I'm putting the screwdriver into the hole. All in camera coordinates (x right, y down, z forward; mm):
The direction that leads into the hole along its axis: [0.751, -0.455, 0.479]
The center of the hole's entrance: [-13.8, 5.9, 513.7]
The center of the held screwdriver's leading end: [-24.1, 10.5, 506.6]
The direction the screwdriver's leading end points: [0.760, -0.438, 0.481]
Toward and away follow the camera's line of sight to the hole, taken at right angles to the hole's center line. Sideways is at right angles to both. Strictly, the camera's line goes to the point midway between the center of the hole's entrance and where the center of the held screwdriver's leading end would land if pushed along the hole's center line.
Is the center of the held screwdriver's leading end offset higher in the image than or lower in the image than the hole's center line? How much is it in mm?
Higher, 1.4 mm
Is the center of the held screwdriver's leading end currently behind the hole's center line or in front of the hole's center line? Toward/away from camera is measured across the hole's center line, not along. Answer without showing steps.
In front
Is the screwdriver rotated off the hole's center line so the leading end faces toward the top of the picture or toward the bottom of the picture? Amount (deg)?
Down, 1°
